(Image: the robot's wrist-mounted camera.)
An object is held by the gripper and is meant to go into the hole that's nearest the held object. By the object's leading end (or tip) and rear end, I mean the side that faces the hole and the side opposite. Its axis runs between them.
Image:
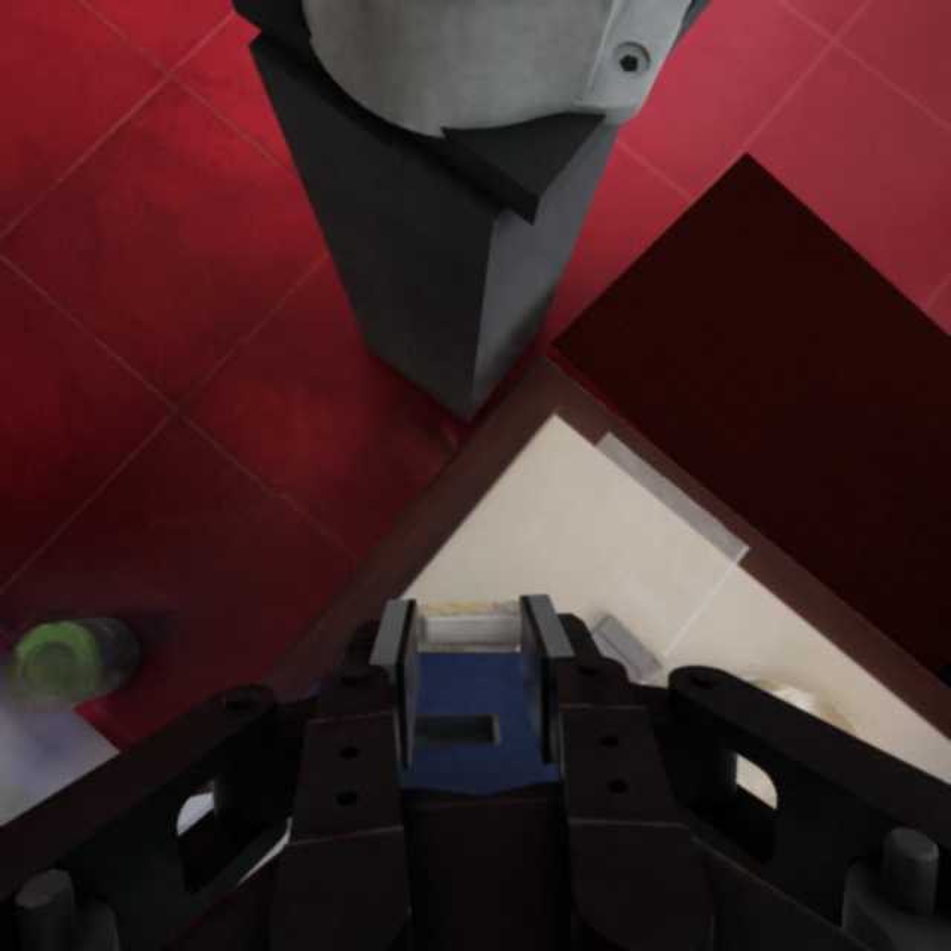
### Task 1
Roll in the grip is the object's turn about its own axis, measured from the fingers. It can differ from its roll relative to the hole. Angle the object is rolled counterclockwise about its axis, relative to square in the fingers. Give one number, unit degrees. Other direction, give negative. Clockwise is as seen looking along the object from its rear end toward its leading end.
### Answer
1.6
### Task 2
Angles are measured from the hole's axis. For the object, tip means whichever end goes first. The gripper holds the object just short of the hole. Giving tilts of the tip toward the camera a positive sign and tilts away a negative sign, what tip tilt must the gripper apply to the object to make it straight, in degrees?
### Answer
+2.2°
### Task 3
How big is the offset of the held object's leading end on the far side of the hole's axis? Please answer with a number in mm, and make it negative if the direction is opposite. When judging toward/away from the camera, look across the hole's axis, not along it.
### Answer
-8.5
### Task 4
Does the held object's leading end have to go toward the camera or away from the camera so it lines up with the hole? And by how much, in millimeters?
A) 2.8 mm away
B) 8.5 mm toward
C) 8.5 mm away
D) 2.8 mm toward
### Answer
C
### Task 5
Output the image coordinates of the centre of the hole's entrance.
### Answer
x=438, y=730
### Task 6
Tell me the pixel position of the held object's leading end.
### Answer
x=467, y=646
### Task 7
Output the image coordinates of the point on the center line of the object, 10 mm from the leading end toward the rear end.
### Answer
x=467, y=613
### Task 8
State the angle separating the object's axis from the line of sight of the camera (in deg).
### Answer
50.9°
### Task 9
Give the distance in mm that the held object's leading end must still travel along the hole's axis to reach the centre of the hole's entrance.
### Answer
34.4 mm
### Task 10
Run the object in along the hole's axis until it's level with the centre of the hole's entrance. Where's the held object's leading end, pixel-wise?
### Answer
x=467, y=752
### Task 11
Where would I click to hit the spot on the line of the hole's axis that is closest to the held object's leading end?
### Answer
x=436, y=627
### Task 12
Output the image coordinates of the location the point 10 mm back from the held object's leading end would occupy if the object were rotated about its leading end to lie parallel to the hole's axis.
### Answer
x=467, y=612
